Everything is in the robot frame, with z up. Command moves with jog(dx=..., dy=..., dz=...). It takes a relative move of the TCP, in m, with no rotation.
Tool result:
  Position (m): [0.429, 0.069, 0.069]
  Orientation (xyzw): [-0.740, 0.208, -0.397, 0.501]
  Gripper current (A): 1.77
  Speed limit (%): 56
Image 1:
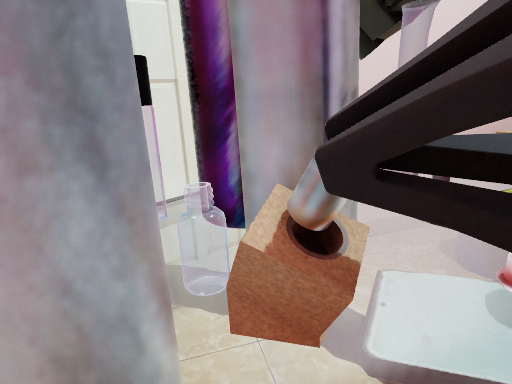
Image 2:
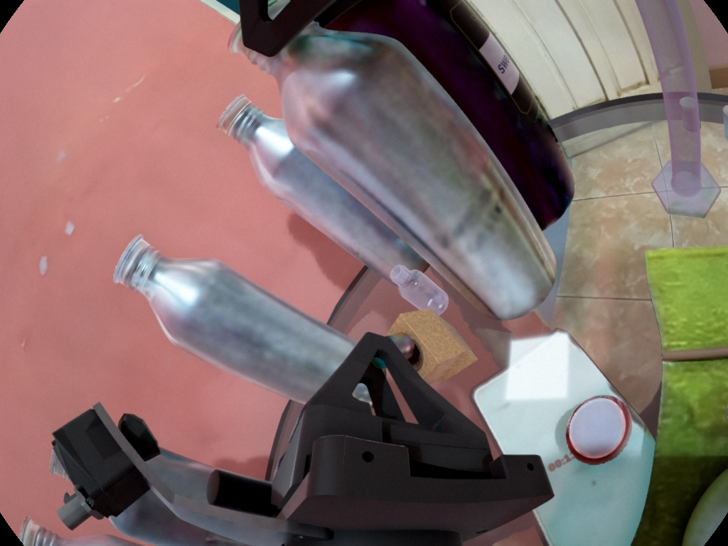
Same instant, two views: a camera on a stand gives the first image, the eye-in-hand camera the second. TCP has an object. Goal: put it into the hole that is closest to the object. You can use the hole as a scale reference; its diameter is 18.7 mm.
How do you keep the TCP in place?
jog(dx=0.000, dy=0.000, dz=0.000)
